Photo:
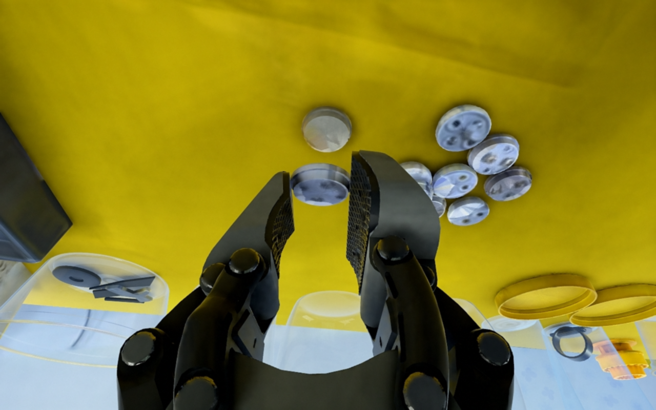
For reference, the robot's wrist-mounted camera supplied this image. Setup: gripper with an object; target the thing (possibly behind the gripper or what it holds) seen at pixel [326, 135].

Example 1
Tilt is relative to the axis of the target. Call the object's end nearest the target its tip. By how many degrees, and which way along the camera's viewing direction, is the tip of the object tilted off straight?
12° toward the camera
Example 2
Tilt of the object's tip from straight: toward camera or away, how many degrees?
Toward, 12°
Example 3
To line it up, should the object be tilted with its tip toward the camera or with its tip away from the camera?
Tilt it 12° with its tip away from the camera.
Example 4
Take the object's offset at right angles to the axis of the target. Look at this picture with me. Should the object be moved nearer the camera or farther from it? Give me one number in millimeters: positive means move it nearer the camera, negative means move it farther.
-5 mm
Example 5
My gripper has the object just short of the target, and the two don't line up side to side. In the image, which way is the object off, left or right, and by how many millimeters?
Left, 2 mm
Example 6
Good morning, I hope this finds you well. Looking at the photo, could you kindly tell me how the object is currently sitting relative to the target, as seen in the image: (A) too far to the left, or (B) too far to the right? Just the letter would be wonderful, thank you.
A
